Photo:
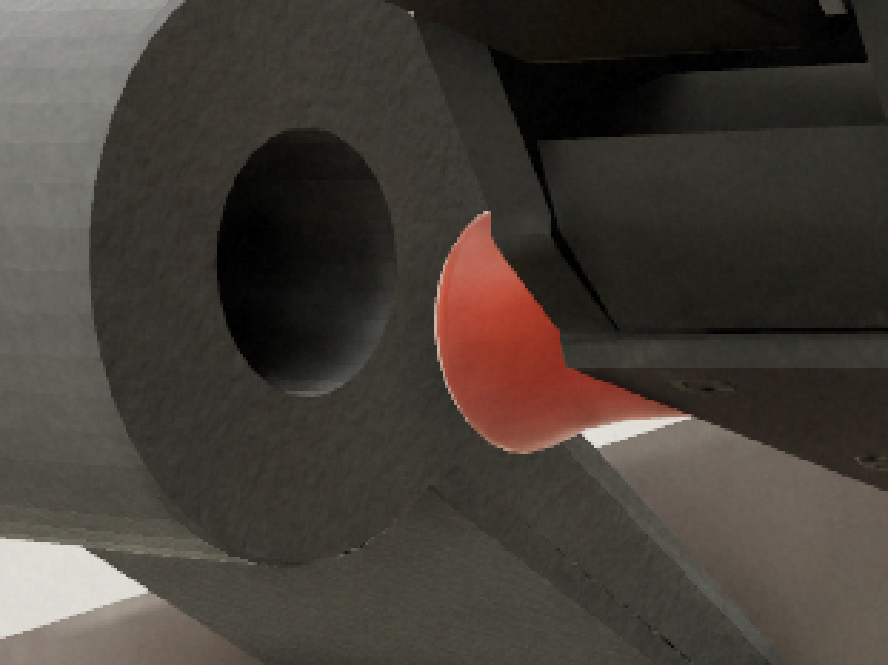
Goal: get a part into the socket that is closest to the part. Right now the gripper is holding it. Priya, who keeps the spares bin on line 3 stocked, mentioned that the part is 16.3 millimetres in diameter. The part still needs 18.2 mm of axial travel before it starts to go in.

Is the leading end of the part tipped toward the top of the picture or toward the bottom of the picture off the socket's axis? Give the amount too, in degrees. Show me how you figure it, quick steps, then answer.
Leading end at (508, 330)
10 mm back along its center line: (629, 322)
If it were straight, that would be at (629, 335)
The difference has a component of 12.9 px toward the top of the picture
At about 15.54 px/mm, that's 12.9 / 15.54 = 0.8 mm
Its tail end leans asin(0.8 / 10) = 5° that way, so its leading end points toward the bottom of the picture
=> 5° down
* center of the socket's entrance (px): (309, 262)
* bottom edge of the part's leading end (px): (513, 453)
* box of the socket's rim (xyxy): [216, 127, 396, 395]
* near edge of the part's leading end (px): (428, 328)
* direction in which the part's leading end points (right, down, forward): [-0.83, -0.01, 0.56]
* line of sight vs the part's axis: 52°
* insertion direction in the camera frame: [-0.83, -0.10, 0.55]
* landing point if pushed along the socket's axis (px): (303, 321)
